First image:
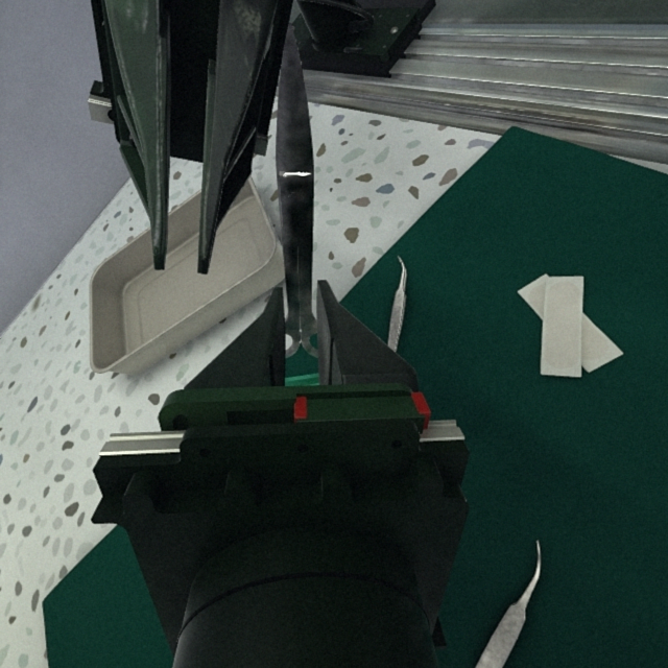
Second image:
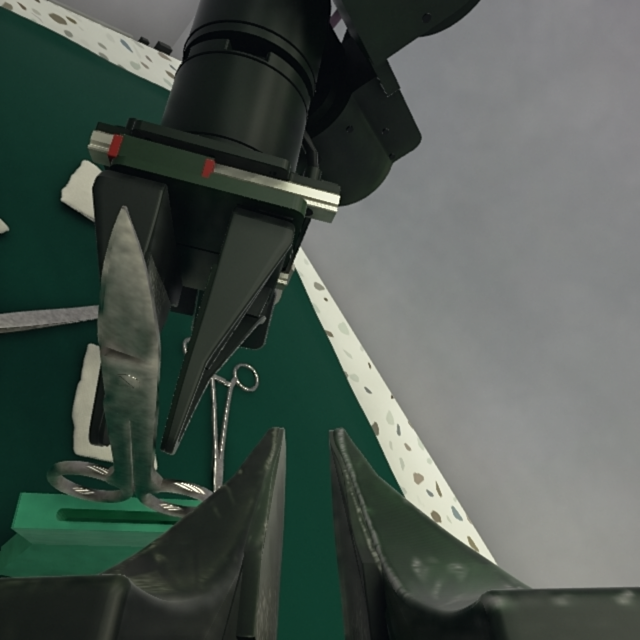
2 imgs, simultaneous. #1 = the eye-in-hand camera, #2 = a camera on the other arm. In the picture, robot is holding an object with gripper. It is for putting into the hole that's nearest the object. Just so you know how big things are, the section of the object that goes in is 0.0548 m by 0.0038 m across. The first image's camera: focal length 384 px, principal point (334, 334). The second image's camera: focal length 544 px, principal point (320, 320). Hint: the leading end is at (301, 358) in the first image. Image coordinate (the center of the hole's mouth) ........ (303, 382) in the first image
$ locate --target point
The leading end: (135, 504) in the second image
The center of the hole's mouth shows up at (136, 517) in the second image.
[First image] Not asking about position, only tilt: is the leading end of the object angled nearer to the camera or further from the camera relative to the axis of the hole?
further
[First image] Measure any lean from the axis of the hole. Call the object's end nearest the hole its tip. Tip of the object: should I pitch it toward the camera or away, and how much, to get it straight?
Toward, 6°
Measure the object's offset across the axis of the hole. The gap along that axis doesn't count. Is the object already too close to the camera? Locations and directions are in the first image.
Yes
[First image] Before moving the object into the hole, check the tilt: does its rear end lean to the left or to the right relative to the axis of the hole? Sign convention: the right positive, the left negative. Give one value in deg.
1
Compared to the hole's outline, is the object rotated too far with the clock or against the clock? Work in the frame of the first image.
with
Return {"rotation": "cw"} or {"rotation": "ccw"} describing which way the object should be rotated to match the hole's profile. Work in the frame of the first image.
{"rotation": "ccw"}
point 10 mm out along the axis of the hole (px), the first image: (302, 370)
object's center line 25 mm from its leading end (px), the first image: (300, 326)
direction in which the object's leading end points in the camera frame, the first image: [-0.04, 0.66, 0.75]
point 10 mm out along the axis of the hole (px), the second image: (135, 512)
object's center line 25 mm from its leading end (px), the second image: (134, 480)
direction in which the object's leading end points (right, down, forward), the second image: [-0.26, 0.57, 0.78]
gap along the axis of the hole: 20.5 mm
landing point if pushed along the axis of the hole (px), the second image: (137, 515)
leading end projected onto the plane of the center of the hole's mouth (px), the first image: (302, 383)
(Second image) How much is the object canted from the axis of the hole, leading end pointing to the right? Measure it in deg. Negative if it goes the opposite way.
0
